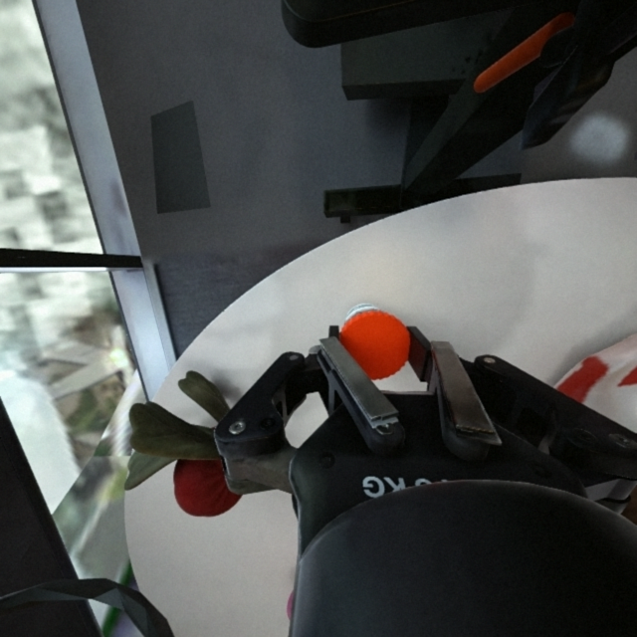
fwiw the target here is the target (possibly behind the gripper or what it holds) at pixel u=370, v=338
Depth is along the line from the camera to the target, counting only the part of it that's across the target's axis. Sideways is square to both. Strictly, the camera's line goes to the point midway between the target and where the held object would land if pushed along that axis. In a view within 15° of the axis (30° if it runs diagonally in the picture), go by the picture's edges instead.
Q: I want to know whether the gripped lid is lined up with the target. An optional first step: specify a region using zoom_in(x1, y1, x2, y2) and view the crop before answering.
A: zoom_in(310, 260, 450, 400)
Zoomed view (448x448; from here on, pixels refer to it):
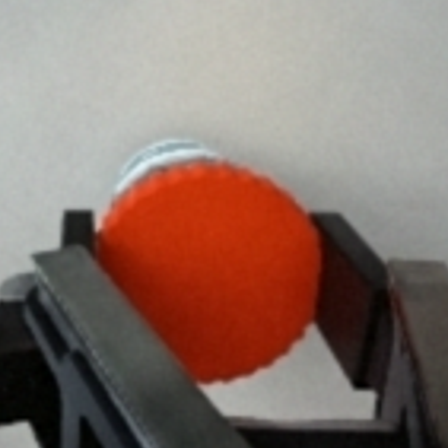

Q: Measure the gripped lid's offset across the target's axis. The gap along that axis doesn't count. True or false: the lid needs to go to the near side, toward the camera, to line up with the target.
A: True

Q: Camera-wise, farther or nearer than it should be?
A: Farther

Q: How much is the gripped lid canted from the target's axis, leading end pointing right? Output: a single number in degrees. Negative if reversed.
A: -1.6

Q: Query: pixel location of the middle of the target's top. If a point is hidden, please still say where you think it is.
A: [194, 252]

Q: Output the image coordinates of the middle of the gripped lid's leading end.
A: [200, 270]

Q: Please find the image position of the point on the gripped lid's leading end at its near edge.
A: [165, 166]

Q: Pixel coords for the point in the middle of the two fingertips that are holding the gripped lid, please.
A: [196, 243]

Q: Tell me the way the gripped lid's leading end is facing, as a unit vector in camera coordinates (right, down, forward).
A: [0.05, -0.31, 0.95]

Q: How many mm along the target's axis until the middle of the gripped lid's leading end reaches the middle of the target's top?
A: 6.7 mm

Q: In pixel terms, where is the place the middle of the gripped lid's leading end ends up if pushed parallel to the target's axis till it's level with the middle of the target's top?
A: [197, 260]

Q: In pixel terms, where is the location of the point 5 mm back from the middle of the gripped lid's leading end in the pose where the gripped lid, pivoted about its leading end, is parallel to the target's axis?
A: [202, 277]
